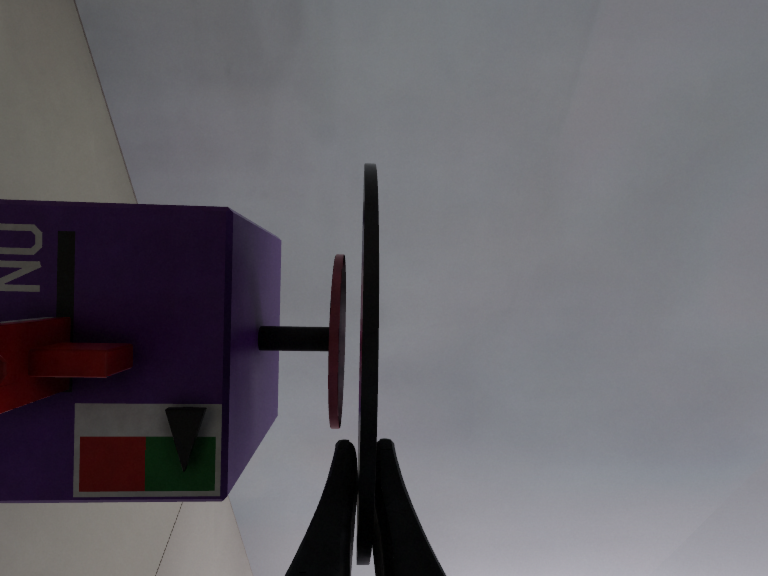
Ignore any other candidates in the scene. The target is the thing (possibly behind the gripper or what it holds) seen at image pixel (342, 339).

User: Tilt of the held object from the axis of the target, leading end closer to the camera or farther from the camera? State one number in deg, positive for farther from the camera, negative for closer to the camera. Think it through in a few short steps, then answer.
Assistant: If it were straight, the held object would be seen about 90° from end-on
It's seen about 90° from end-on
Its back end leans 90 - 90 = 0°
Answer: 0
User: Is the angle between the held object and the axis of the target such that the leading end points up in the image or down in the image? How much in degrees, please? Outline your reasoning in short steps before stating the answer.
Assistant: Leading end at (360, 349)
10 mm back along its center line: (384, 350)
If it were straight, that would be at (384, 350)
The difference has a component of 0.0 px up in the image
At about 2.4 px/mm, that's 0.0 / 2.4 = 0.0 mm
Its back end leans asin(0.0 / 10) = 0° that way
Answer: 0°
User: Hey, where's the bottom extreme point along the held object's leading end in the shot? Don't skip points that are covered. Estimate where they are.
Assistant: (356, 542)
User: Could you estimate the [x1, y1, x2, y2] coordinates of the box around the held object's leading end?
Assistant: [356, 164, 364, 564]
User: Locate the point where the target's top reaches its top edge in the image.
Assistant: (345, 255)
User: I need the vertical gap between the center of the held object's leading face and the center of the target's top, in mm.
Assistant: 8.6 mm
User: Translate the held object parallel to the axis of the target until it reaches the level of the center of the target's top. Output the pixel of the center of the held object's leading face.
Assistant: (339, 349)
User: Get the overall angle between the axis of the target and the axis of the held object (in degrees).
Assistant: 0°
